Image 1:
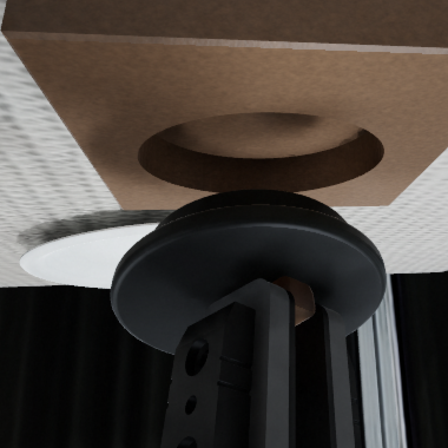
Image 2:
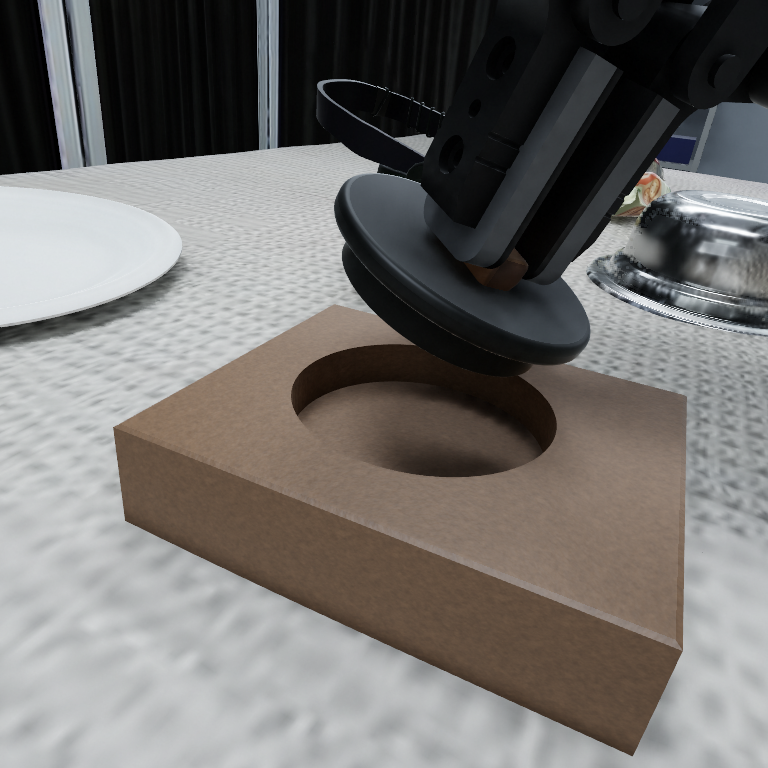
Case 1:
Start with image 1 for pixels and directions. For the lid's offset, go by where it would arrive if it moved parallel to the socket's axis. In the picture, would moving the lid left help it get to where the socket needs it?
No
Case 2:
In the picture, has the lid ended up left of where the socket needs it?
Yes
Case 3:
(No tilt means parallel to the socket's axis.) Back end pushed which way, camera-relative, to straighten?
Away from the camera.
